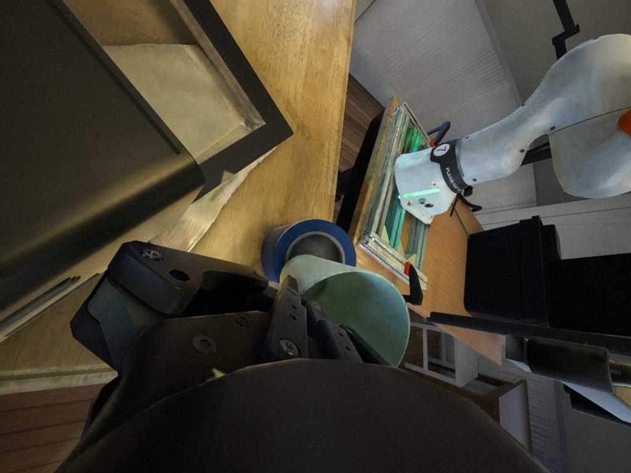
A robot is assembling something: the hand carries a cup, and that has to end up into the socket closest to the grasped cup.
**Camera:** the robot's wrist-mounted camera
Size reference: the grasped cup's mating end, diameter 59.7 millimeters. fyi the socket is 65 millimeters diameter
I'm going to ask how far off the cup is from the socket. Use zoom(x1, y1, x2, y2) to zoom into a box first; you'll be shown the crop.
zoom(220, 200, 350, 330)
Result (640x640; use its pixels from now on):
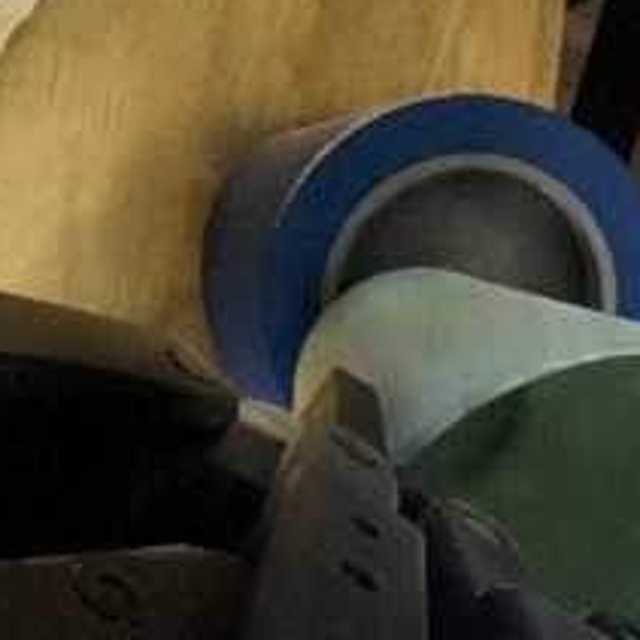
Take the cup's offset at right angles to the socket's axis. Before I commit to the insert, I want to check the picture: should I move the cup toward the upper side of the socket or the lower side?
Move it toward the upper side in the picture.
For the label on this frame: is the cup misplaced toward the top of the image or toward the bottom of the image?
Bottom
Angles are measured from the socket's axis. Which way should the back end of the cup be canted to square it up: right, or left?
It should be canted left.
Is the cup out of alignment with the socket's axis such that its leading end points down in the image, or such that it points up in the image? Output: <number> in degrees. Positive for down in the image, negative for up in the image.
-2
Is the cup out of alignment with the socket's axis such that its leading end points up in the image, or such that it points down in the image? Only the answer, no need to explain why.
Up
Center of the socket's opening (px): (471, 301)
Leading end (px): (412, 382)
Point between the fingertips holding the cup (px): (339, 453)
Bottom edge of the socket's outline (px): (471, 433)
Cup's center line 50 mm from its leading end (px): (468, 459)
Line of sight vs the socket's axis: 14 deg
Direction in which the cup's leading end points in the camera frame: [-0.26, -0.12, 0.96]
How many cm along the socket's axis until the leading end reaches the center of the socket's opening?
Hard to tell from nearly end-on: probably 0 to 2.5 cm. A look from the side would help.
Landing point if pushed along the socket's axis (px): (410, 375)
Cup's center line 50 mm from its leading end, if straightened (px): (432, 453)
